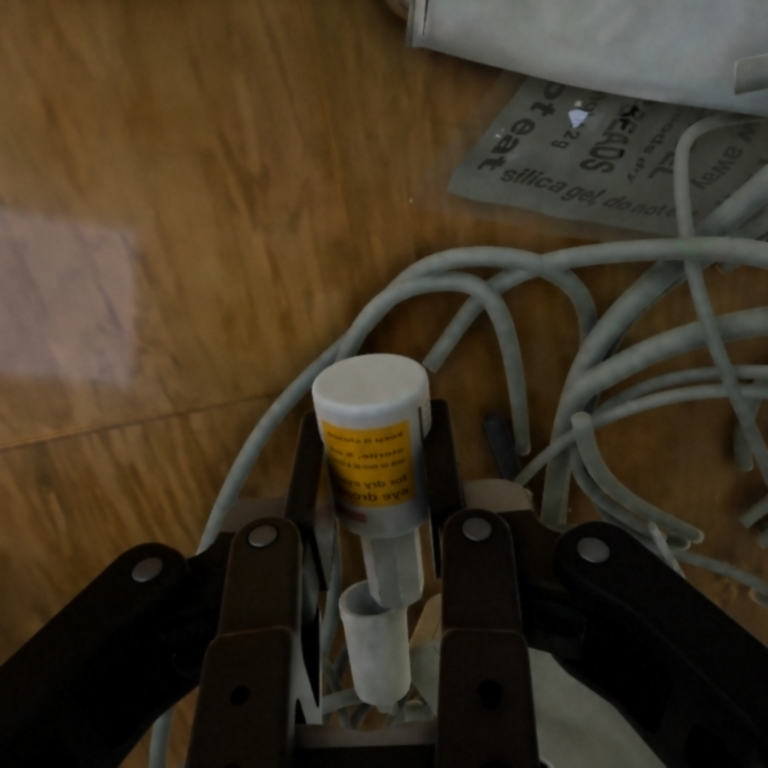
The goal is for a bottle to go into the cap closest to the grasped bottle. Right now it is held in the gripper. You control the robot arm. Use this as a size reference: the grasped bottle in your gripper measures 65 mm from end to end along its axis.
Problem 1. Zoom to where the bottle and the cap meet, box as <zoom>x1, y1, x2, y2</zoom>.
<zoom>200, 410, 520, 730</zoom>
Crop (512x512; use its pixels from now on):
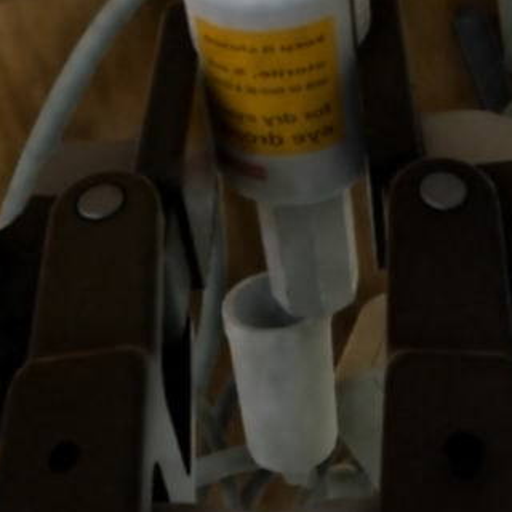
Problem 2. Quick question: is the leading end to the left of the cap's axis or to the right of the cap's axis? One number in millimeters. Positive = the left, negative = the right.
-7.2
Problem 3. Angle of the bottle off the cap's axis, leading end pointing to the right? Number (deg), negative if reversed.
+1
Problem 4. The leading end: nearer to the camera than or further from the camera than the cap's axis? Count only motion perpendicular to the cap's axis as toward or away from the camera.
nearer
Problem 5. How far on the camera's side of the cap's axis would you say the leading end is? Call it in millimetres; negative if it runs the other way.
+7.9
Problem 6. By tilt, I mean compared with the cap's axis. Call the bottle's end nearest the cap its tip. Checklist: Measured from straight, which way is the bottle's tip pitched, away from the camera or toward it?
The tip is pitched 15° away from the camera.
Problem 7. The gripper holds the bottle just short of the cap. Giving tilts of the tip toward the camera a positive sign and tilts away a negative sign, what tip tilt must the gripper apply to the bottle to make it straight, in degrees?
+15°
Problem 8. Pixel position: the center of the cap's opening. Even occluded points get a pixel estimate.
x=275, y=300
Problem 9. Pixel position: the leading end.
x=315, y=283
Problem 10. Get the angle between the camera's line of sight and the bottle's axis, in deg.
42 deg
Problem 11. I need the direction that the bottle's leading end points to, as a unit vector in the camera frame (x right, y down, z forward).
[0.10, 0.87, 0.47]
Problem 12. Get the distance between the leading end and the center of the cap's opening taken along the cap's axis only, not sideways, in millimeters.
7.4 mm
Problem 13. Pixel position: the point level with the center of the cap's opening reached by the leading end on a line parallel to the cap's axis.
x=319, y=322
